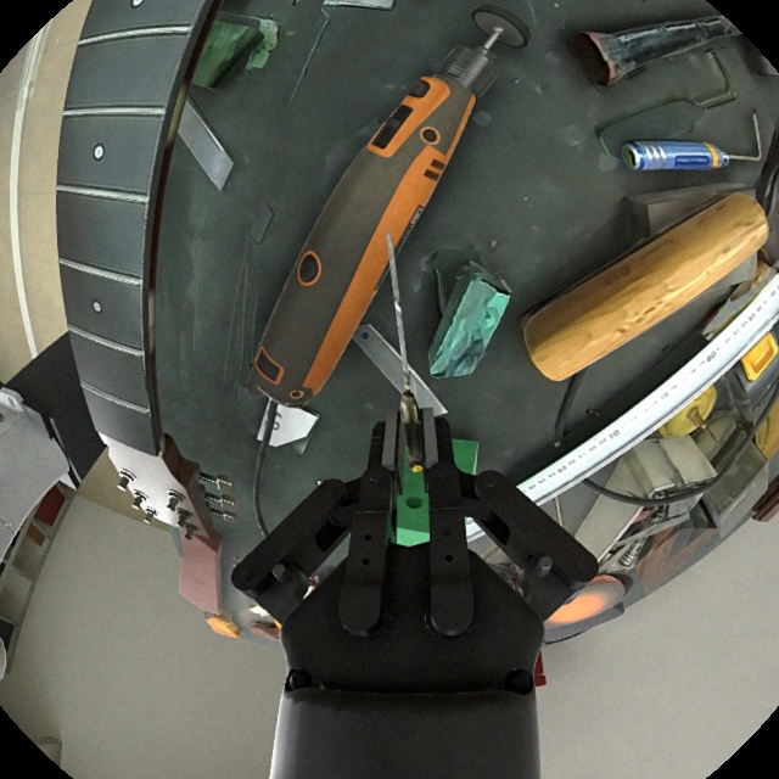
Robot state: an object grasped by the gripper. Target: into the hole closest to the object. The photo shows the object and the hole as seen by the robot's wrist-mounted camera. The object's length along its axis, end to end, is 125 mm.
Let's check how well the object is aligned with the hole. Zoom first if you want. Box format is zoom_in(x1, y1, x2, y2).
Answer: zoom_in(350, 420, 480, 550)
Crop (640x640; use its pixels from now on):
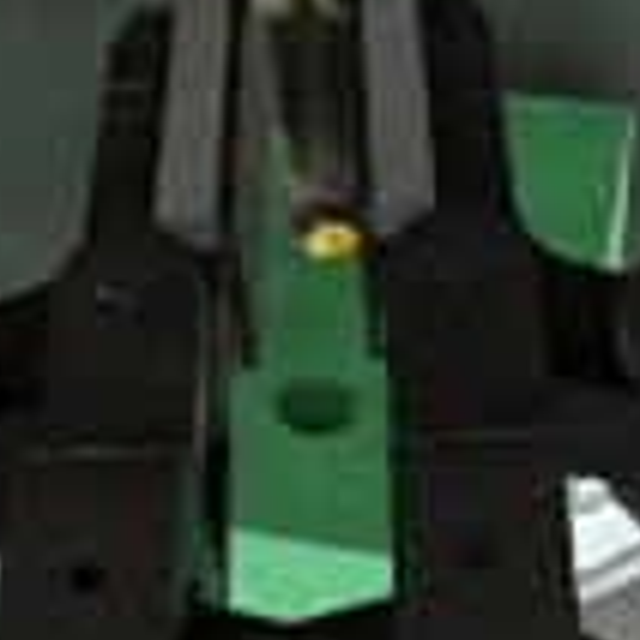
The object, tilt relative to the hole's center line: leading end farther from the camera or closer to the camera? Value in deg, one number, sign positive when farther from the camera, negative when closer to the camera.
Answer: -2
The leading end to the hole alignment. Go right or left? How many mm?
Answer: Left, 3 mm
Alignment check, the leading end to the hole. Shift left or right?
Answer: Left
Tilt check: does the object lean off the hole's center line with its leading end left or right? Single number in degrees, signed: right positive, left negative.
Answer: 0
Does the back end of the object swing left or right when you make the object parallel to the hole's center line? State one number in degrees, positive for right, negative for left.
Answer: 0
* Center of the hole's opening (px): (315, 406)
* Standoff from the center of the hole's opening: 32 mm
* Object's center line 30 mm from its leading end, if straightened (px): (307, 45)
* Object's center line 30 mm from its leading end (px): (304, 38)
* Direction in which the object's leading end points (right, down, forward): [0.13, 0.83, 0.55]
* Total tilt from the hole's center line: 2°
